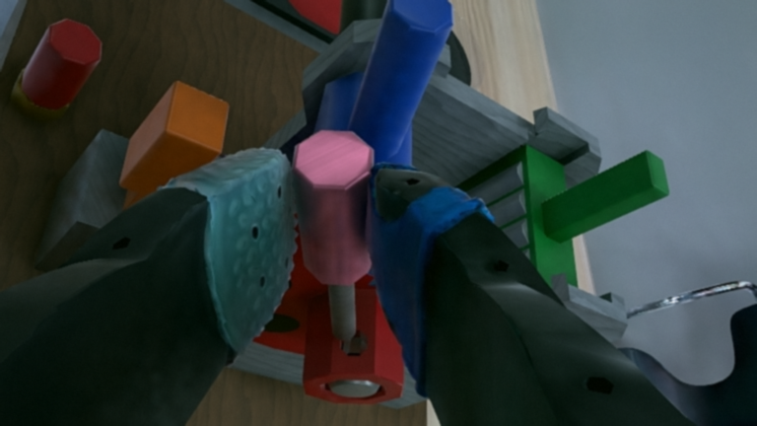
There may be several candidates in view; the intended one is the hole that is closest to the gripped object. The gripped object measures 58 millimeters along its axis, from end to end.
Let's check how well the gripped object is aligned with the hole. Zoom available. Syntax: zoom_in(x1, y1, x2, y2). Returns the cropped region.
zoom_in(280, 260, 400, 380)
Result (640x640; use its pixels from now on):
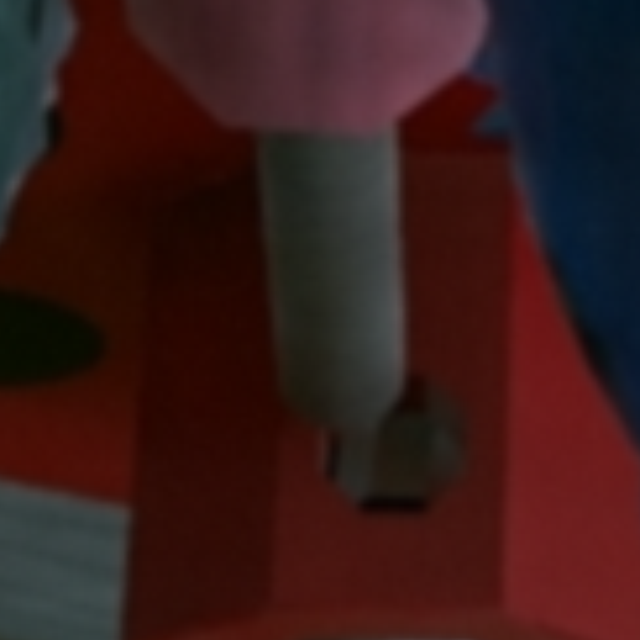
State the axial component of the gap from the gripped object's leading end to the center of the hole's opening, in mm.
1 mm
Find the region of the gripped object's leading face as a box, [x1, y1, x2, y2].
[287, 346, 398, 447]
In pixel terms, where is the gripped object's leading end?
x=342, y=396
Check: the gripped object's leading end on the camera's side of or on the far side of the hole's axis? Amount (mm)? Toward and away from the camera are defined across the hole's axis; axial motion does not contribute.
far side, 2 mm
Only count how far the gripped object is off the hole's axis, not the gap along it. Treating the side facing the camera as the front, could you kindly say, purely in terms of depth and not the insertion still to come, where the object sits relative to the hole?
Behind it
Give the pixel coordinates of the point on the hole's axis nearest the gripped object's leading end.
x=393, y=433
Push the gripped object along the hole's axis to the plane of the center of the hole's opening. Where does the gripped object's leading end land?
x=343, y=404
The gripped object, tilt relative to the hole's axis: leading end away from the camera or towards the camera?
towards
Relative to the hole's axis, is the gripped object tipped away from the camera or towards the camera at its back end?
away
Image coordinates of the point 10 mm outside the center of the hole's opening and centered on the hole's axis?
x=392, y=347
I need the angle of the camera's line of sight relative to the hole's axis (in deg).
20.3°
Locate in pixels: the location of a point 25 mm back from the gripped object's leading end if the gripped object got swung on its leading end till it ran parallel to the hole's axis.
x=331, y=131
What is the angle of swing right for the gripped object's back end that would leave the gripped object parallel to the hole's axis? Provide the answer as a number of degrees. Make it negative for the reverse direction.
0.7
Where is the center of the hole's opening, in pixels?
x=393, y=441
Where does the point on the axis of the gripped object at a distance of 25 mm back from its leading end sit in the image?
x=321, y=67
